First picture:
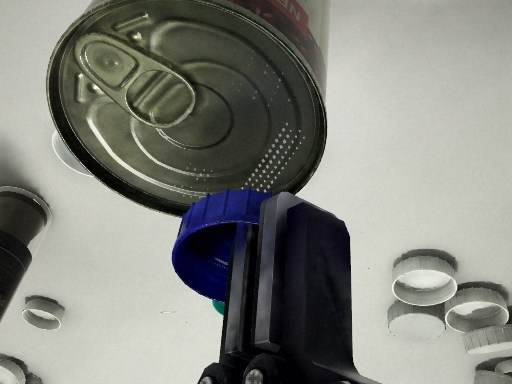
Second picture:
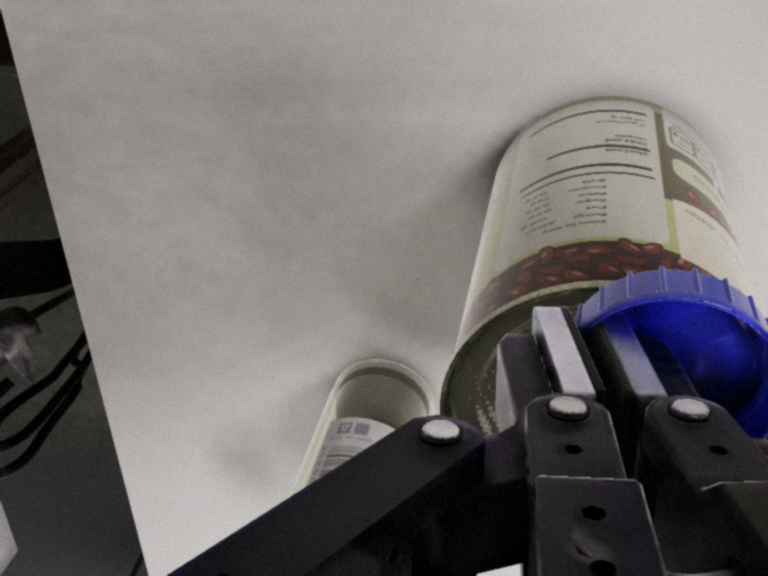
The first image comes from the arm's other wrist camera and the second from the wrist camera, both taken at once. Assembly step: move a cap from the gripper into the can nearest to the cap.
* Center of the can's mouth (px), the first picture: x=185, y=128
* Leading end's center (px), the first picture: x=249, y=234
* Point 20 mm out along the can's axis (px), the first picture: x=167, y=180
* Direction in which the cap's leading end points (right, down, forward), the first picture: [0.09, -0.73, 0.68]
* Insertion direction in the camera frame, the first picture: [0.13, -0.71, 0.69]
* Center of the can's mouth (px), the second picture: x=603, y=426
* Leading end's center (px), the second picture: x=665, y=353
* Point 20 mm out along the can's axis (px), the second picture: x=603, y=491
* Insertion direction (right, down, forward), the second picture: [0.21, -0.54, 0.81]
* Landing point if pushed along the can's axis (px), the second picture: x=661, y=316
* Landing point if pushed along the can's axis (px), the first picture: x=254, y=202
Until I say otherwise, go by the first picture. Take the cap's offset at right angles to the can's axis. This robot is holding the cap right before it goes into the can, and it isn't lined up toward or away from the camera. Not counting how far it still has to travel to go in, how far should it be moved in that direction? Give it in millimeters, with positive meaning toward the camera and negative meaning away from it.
+22 mm
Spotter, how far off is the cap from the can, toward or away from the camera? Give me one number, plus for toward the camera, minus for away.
-22 mm
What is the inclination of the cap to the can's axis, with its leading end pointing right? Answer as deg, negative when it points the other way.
-2.2
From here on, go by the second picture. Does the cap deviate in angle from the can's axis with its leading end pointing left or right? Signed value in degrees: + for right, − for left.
0.3
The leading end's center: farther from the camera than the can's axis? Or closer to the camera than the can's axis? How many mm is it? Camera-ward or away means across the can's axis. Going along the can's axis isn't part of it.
Closer, 30 mm
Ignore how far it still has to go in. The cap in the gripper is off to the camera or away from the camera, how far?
To the camera, 30 mm.
